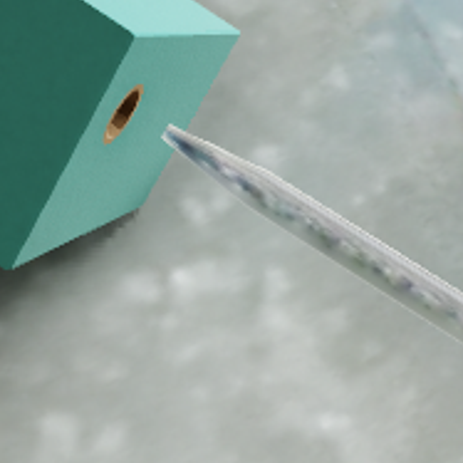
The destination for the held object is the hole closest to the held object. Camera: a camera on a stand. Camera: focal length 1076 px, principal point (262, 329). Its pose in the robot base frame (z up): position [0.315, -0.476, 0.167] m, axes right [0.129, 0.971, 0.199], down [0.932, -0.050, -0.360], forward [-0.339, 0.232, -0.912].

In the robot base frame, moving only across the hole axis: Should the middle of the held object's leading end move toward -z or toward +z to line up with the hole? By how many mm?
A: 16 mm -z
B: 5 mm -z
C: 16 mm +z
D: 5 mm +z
B
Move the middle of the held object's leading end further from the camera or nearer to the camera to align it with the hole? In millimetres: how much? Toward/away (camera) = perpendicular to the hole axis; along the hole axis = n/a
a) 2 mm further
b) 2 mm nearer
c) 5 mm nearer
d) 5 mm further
d
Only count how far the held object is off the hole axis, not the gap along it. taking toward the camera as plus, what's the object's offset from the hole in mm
+5 mm
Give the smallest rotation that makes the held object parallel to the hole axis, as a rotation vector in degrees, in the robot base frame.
[-3, 3, 1]
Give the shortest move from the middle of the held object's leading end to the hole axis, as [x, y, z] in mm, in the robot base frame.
[-1.0, 0.8, -4.6]
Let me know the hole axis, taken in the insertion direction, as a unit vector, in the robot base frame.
[-0.64, -0.77, 0.00]
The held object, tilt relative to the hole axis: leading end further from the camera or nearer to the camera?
Further
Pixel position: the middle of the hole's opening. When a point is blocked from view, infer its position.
(123, 114)
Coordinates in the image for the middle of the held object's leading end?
(166, 131)
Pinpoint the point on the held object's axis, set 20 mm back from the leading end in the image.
(299, 215)
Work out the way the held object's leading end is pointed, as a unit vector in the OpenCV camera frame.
[-0.83, -0.54, 0.11]
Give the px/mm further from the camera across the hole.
1.9
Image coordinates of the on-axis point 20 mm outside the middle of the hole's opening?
(249, 198)
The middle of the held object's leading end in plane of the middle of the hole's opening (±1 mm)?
No
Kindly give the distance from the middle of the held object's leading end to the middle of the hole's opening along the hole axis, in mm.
7 mm
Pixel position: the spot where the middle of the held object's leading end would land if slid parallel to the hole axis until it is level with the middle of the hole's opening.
(120, 101)
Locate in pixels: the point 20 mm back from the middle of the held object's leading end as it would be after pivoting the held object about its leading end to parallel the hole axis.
(298, 218)
